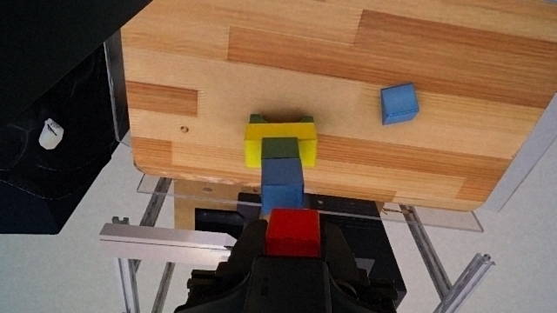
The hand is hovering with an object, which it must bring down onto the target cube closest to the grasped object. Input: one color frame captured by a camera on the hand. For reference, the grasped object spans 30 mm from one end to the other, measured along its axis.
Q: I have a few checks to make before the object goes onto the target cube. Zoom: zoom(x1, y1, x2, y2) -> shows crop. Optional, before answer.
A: zoom(220, 170, 350, 300)
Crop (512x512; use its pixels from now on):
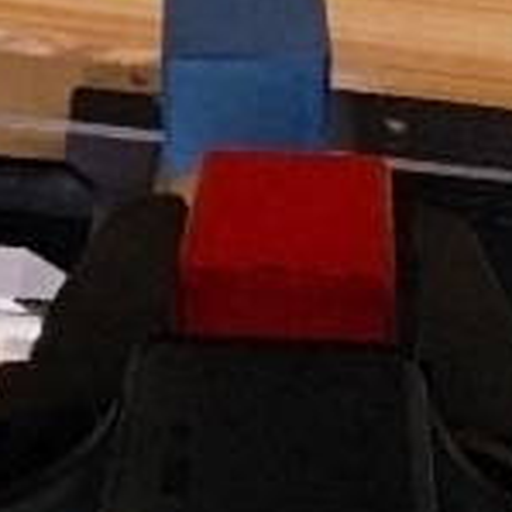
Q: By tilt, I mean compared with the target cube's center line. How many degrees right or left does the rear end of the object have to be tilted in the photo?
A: 5° right.
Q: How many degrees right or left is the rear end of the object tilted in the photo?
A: 5° left.
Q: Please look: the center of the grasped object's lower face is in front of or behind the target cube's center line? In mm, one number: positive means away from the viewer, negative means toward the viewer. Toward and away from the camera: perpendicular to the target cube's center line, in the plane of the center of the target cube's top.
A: 0.6
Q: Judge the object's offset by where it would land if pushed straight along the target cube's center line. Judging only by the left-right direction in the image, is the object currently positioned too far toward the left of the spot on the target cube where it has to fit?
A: No
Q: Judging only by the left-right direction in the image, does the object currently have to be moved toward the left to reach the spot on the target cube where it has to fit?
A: Yes
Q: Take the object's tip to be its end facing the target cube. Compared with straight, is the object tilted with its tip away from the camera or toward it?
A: It's tilted with its tip away from the camera.
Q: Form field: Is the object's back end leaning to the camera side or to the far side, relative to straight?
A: The back end leans 13° to the camera side.
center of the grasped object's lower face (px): [292, 228]
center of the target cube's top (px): [246, 118]
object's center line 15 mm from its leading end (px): [289, 287]
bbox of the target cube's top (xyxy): [158, 52, 334, 180]
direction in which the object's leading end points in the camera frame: [0.08, -0.38, 0.92]
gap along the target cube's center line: 25.4 mm
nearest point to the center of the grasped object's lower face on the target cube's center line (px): [250, 228]
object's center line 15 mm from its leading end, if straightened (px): [298, 303]
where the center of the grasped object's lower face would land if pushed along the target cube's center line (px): [285, 119]
